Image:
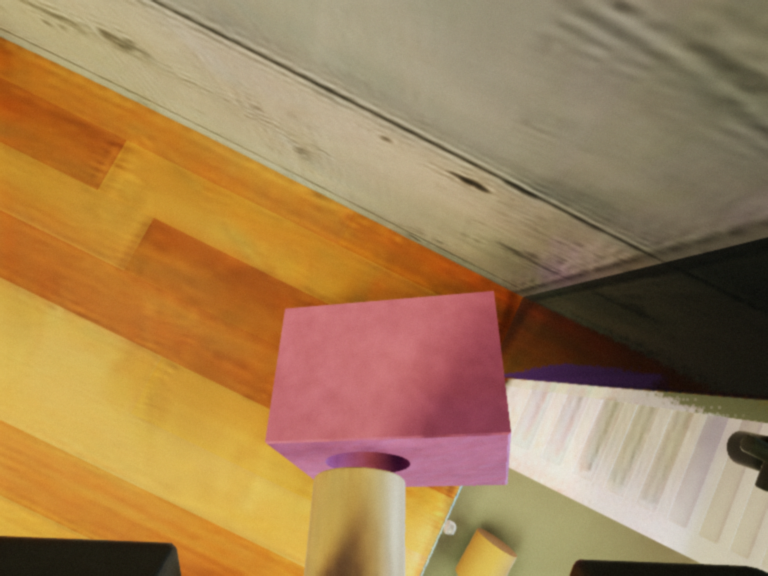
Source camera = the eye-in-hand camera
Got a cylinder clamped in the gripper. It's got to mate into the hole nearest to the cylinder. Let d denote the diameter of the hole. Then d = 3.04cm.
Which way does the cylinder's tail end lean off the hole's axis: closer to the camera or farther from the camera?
closer
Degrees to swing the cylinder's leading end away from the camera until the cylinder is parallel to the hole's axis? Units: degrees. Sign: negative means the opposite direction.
-3
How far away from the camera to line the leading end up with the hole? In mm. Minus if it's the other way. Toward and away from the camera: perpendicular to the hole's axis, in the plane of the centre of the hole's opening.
18.1
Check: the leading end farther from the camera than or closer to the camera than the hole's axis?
closer
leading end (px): (359, 479)
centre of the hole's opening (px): (367, 463)
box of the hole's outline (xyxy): [325, 451, 409, 473]
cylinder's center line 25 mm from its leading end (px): (355, 569)
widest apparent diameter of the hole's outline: 85 px
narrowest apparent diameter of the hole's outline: 22 px
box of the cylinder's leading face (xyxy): [314, 465, 405, 492]
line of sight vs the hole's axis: 76°
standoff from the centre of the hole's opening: 9.7 mm
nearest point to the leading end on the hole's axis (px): (366, 492)
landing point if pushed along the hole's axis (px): (361, 449)
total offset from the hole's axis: 18.3 mm
